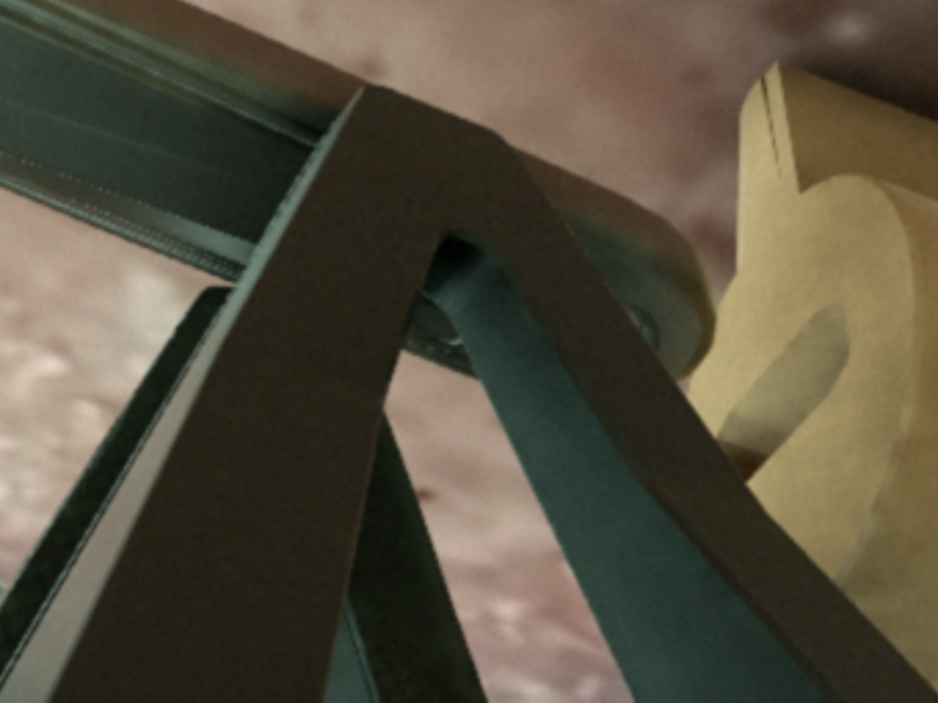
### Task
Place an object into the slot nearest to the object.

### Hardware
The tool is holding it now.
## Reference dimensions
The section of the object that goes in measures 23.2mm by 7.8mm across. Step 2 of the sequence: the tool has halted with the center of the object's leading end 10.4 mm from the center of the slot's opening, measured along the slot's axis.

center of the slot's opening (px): (776, 403)
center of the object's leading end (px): (691, 351)
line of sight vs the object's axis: 55.1°
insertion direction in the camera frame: [0.93, 0.35, 0.10]
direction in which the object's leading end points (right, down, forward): [0.85, 0.41, 0.33]
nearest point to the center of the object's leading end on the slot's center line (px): (676, 367)
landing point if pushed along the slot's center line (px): (792, 388)
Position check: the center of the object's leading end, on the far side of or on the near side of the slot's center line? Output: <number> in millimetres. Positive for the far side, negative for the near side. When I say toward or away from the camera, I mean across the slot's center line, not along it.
-2.4
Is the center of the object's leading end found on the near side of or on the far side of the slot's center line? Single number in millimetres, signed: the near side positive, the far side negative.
+2.4
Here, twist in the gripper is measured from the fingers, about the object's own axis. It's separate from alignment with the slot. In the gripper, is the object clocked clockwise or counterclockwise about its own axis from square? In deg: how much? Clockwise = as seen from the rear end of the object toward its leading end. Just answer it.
counterclockwise, 0.2°
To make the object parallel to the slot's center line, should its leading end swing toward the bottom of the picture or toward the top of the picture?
up
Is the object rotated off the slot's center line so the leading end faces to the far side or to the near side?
far side
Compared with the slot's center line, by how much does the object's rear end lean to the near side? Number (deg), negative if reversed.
+14.6
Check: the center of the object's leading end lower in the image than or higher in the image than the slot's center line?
higher
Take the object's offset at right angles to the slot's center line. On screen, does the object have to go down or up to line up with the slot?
Down
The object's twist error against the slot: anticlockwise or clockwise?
The twist error is anticlockwise.
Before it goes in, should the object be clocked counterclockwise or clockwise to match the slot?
clockwise
